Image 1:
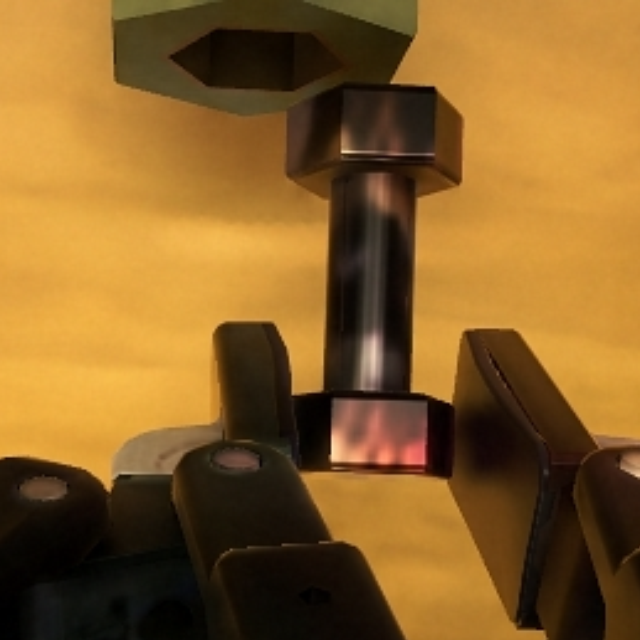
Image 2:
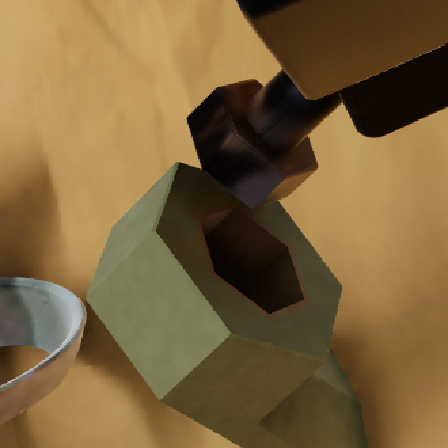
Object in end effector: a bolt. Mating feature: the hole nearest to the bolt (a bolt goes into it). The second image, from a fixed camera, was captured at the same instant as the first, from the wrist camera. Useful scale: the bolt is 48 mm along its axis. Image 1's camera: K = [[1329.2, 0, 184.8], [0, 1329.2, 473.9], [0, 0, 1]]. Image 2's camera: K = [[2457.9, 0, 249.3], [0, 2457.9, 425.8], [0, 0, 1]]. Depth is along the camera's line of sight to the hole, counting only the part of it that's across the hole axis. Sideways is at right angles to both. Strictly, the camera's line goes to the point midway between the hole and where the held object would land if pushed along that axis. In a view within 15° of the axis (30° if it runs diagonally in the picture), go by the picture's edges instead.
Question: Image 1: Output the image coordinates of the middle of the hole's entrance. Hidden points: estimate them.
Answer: (257, 61)
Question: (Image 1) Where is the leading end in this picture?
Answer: (375, 103)
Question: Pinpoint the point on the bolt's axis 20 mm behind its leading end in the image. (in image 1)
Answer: (370, 257)
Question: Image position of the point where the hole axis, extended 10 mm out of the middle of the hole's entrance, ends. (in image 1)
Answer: (254, 135)
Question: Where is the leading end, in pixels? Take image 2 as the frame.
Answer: (232, 162)
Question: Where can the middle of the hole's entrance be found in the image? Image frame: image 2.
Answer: (252, 259)
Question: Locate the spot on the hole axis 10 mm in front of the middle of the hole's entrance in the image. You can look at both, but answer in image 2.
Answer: (288, 225)
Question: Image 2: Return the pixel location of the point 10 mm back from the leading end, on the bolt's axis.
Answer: (269, 127)
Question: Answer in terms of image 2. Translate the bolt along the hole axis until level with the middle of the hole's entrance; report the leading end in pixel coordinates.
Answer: (209, 185)
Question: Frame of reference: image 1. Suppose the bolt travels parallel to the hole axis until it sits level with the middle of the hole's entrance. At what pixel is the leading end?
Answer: (377, 52)
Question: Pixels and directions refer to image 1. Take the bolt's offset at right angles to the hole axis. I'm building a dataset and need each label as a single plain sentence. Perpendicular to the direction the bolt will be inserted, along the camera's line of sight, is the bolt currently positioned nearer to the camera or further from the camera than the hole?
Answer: It is positioned nearer to the camera.
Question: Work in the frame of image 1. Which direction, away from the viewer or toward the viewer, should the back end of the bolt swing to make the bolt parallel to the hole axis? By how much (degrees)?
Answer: Toward, 1 degree
